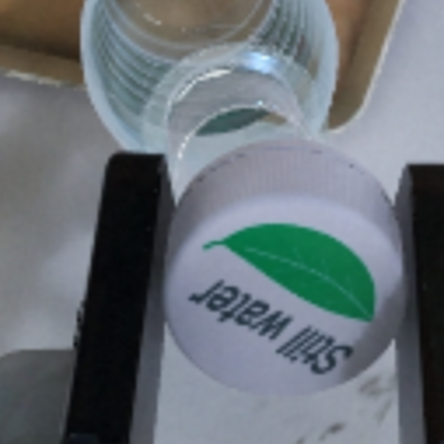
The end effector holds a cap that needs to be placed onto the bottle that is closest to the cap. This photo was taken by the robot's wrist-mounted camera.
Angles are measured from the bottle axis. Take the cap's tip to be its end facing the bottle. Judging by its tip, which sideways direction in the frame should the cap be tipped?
Left

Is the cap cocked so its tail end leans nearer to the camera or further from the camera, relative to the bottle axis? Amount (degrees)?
0°

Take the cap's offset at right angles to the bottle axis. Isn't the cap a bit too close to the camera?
No

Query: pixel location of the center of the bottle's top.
(246, 169)

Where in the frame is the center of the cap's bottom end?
(285, 240)

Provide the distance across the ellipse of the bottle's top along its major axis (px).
152

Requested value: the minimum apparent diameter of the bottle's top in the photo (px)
135

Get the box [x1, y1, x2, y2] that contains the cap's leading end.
[170, 138, 397, 332]

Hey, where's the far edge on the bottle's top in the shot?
(267, 232)

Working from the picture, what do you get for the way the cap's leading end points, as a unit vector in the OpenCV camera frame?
[-0.06, -0.40, 0.91]

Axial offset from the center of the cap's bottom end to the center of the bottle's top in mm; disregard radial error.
22.9 mm

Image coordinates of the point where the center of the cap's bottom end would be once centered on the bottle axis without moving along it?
(266, 235)

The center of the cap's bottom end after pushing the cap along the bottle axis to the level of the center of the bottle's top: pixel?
(262, 174)
